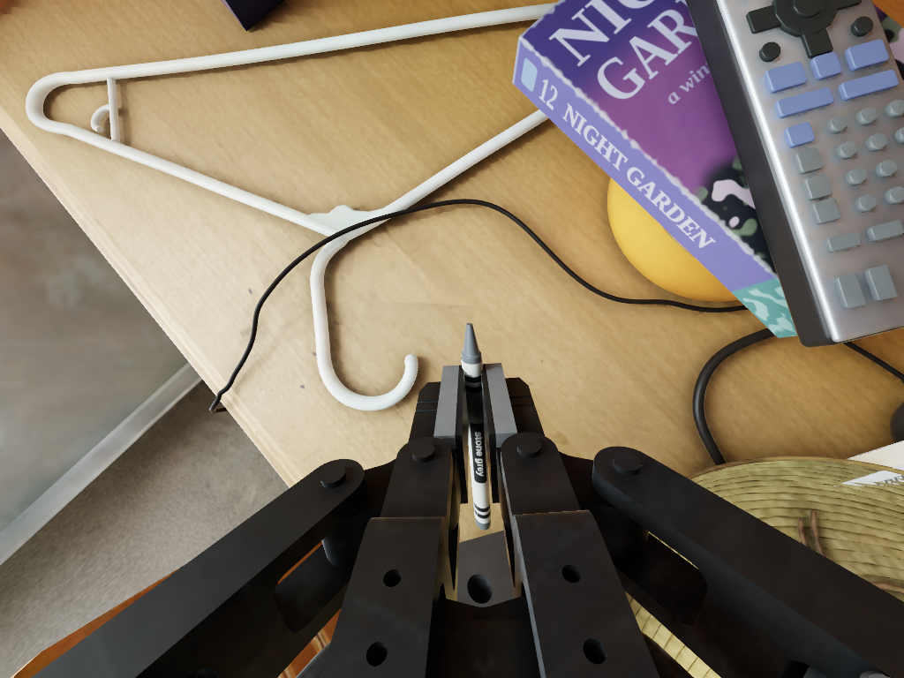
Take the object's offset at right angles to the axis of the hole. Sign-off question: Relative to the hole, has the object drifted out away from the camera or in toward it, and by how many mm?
Out away from the camera, 9.3 mm
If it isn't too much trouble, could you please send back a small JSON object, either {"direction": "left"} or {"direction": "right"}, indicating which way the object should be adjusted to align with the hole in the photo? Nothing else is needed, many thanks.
{"direction": "left"}
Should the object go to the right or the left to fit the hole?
It should go to the left.
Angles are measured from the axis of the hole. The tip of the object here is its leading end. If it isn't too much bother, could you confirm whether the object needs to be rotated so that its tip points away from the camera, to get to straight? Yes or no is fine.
No
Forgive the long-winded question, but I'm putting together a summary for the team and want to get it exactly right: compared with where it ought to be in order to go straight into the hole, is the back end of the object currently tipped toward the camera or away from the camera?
Toward
